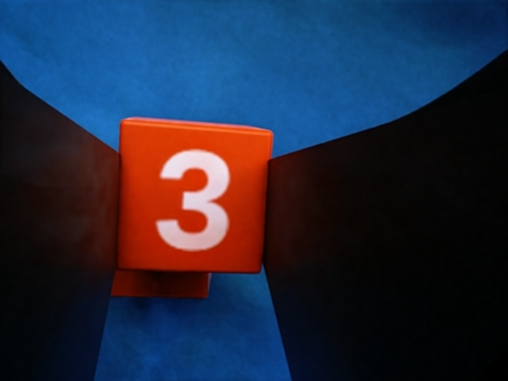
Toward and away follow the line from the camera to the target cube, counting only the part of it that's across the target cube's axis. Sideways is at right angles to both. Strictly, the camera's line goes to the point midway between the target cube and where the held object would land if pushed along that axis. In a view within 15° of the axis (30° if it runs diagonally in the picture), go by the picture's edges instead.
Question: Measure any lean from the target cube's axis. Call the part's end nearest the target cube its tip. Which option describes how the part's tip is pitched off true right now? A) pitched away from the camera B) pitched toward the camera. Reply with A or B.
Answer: A
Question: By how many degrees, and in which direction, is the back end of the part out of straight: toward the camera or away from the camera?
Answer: 7°, toward the camera
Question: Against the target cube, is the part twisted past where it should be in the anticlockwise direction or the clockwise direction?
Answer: clockwise
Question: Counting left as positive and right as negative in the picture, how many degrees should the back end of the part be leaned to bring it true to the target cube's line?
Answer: 6°
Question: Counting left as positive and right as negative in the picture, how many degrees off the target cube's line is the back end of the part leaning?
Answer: -6°
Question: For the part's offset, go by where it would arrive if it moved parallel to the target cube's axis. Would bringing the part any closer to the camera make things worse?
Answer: Yes
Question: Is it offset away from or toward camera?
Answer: Toward
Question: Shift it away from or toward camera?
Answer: Away
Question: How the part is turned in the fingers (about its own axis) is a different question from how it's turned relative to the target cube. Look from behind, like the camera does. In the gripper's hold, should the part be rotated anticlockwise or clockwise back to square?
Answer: It should be rotated anticlockwise by 2 degrees.
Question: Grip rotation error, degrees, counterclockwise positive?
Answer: -2°
